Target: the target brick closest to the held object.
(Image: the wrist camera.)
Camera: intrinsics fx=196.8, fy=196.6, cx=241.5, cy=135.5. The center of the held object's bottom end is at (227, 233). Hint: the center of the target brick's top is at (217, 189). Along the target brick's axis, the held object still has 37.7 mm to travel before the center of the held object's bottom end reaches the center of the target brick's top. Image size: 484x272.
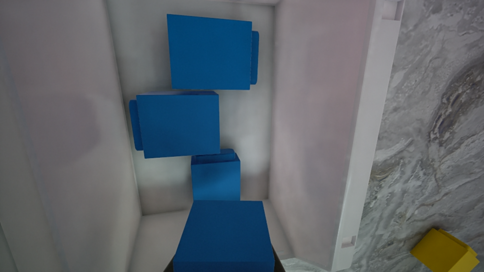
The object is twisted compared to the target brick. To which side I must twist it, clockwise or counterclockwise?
Counterclockwise
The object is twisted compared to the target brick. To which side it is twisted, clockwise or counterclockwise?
Clockwise
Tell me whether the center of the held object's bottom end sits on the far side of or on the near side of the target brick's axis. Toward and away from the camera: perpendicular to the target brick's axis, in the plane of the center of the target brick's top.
far side
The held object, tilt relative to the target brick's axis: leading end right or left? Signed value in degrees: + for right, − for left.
11
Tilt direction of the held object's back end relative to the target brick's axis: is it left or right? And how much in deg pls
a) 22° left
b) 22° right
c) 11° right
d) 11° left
d
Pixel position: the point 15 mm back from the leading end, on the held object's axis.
(226, 260)
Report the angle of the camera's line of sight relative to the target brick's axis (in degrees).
31°
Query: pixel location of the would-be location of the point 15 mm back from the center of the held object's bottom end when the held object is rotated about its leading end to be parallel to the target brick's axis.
(232, 260)
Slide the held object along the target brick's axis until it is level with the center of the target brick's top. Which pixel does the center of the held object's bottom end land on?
(219, 192)
